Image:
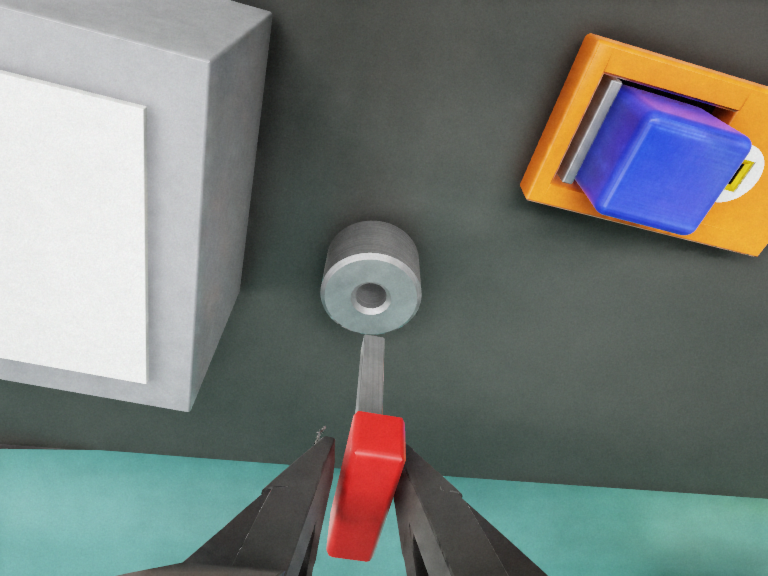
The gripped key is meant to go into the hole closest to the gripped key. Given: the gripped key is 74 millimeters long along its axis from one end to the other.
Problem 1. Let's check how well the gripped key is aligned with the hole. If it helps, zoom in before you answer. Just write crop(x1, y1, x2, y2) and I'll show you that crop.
crop(300, 280, 460, 440)
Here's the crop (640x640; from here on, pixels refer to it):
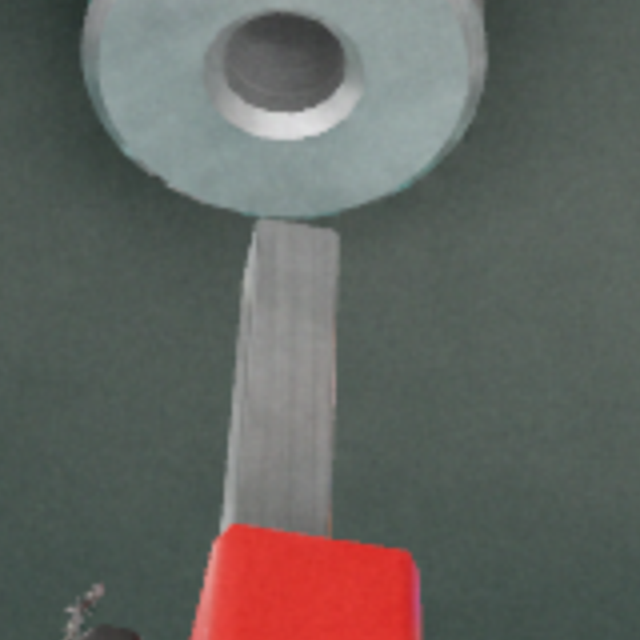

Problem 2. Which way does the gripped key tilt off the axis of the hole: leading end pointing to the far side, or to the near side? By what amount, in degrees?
Far side, 4°

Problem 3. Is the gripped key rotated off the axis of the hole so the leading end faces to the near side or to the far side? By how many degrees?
Far side, 4°

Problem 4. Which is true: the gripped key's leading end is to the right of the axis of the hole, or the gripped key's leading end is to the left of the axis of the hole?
Right

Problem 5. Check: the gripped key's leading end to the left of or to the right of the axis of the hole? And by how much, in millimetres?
Right, 1.7 mm

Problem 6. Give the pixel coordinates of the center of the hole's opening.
(283, 74)

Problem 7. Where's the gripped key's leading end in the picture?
(291, 253)

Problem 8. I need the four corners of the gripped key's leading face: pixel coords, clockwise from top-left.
(257, 213), (339, 227), (323, 291), (243, 278)

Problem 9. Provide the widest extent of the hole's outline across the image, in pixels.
152 px

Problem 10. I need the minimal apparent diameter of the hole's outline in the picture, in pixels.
122 px

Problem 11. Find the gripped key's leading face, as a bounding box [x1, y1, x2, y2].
[243, 213, 339, 291]

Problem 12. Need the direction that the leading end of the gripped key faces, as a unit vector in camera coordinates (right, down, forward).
[0.02, -0.52, 0.85]

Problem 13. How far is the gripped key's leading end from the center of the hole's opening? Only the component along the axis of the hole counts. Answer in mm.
29.3 mm

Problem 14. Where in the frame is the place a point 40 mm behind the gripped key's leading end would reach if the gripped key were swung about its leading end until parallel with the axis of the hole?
(276, 582)

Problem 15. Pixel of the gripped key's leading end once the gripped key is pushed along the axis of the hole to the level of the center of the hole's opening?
(299, 72)
